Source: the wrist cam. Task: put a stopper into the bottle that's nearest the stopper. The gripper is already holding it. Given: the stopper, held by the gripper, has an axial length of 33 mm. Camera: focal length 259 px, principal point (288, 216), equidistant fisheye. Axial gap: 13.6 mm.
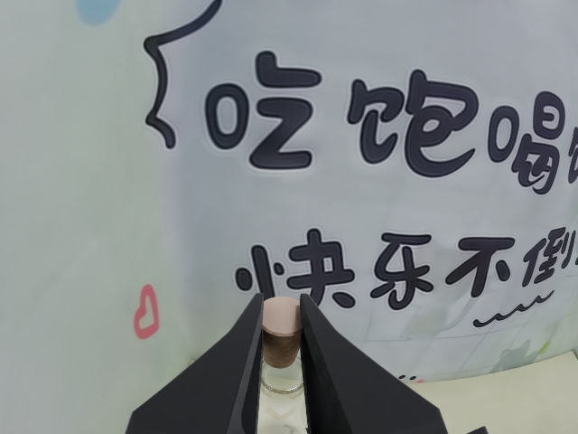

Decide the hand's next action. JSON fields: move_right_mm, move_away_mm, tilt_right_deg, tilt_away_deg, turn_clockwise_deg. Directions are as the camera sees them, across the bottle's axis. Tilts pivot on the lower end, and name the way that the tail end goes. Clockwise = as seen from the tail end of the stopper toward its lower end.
{"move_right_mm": 2.8, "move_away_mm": -1.5, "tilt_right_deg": -1, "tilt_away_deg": 1, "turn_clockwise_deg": 0}

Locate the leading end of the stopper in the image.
(279, 355)

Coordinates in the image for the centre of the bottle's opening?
(283, 371)

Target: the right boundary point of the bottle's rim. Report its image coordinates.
(303, 372)

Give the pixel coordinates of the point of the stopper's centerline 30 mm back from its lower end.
(282, 318)

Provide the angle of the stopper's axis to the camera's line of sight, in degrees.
32°

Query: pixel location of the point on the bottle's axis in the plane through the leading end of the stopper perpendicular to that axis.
(284, 358)

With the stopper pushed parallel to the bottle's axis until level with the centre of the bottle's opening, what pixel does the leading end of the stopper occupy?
(278, 368)

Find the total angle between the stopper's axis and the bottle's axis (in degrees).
2°
